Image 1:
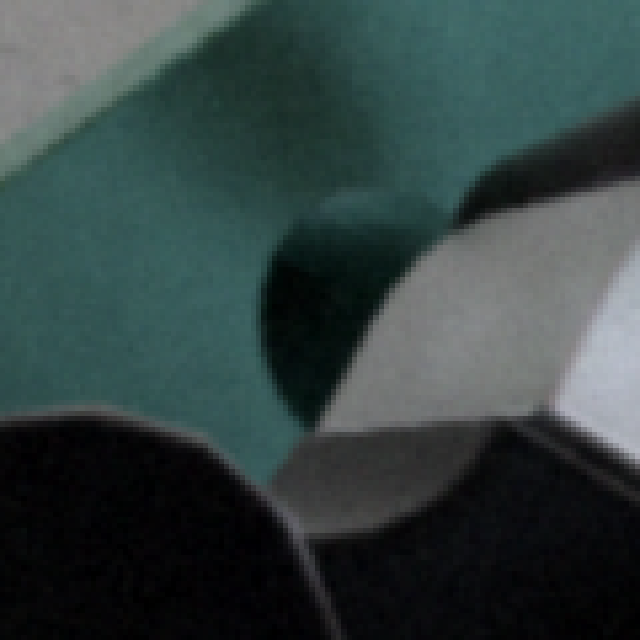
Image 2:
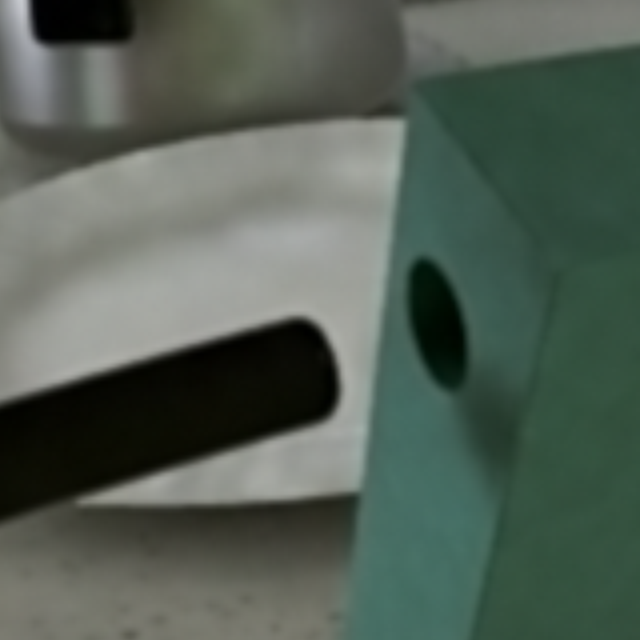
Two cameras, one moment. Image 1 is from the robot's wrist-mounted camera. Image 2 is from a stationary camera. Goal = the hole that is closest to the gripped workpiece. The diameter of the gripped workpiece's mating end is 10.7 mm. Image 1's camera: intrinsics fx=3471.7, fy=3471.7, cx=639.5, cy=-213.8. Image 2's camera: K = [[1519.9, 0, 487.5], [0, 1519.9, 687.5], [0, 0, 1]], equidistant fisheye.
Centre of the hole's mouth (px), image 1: (385, 324)
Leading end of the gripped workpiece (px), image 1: (533, 270)
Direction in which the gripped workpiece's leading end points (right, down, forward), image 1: [-0.49, 0.30, 0.82]
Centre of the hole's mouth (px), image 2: (436, 325)
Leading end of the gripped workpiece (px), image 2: (325, 364)
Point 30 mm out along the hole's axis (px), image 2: (135, 405)
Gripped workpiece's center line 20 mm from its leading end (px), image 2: (124, 423)
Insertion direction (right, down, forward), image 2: [0.88, -0.31, 0.35]
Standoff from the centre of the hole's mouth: 11 mm
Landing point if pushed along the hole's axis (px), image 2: (431, 337)
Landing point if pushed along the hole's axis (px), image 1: (424, 309)
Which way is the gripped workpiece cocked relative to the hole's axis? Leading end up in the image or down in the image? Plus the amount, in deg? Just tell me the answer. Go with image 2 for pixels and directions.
Up, 1°
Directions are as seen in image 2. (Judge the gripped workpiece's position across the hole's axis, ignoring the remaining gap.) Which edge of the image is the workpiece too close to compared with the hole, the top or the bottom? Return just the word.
bottom
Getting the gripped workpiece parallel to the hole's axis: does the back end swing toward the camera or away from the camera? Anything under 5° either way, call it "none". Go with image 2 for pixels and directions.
none
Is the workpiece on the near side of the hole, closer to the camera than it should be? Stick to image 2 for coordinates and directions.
No
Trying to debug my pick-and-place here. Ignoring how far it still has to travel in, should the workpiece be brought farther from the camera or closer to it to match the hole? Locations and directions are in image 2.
Closer
